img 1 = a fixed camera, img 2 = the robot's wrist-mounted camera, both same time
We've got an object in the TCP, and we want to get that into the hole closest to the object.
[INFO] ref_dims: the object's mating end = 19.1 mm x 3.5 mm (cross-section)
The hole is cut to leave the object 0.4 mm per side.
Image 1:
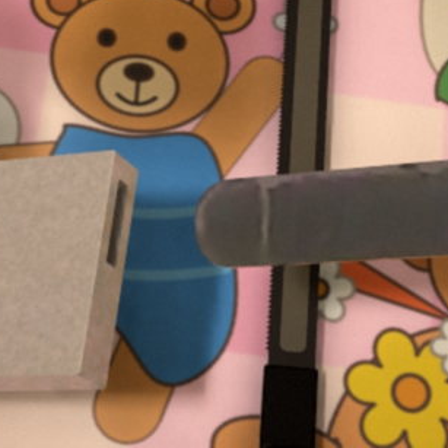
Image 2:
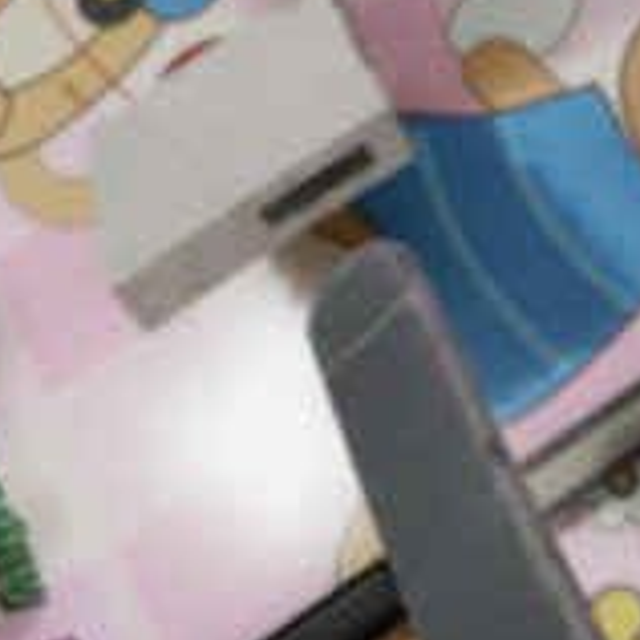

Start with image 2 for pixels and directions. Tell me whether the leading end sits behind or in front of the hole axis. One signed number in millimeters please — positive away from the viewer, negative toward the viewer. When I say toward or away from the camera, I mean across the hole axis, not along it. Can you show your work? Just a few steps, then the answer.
Image 2: leading end at [349, 268], hole at [317, 186]
Image 1: leading end at [197, 225], hole at [117, 223]
Let g be the gap along the axis, d the offset away from image 2's camera, and s the offset to the right in image 2
s ≈ -0.1 mm
In image 2 it looks 12.6 mm out along the axis: 0.55 g + 0.83 d = 12.6
In image 1 it looks 17.4 mm out along the axis: 0.86 g + 0.41 d + 0.29 s = 17.4
Solving: g = 19.0 mm, d = 2.6 mm
So: 2.6
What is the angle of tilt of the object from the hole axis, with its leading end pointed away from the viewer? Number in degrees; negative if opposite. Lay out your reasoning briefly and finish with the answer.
If it were straight, the object would be seen about 37° from end-on
It's seen about 37° from end-on
Its tail end leans 37 - 37 = 0°
So: 0
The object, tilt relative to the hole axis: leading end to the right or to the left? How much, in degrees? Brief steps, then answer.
Leading end at [349, 268]
50 mm back along its center line: [450, 507]
If it were straight, that would be at [453, 510]
The difference has a component of 1.4 px to the left
At about 8.58 px/mm, that's 1.4 / 8.58 = 0.2 mm
Its tail end leans asin(0.2 / 50) = 0° that way
So: 0 degrees
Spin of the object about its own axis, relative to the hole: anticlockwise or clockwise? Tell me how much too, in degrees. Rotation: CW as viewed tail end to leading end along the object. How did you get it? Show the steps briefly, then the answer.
Across its leading end, its midline runs from [321, 296] to [378, 239]
Matched to the hole, that would run from [315, 290] to [384, 245]
So it's rolled about 15° anticlockwise
So: anticlockwise, 15 degrees
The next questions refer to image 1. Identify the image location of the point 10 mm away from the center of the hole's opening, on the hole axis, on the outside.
[156, 220]
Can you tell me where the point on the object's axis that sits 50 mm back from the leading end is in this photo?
[414, 209]
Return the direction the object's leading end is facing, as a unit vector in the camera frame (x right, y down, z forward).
[-0.89, 0.10, 0.45]
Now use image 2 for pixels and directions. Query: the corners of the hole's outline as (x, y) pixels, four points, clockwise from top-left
[256, 212], [365, 141], [378, 160], [270, 230]
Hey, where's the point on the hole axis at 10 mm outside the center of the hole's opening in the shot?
[330, 220]
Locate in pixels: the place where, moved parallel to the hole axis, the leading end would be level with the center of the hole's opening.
[321, 199]
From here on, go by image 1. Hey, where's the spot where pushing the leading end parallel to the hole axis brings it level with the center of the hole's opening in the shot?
[122, 230]
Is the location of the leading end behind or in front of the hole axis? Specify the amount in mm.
behind, 2.1 mm
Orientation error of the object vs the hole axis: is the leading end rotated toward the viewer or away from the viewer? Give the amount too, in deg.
away, 1 degree
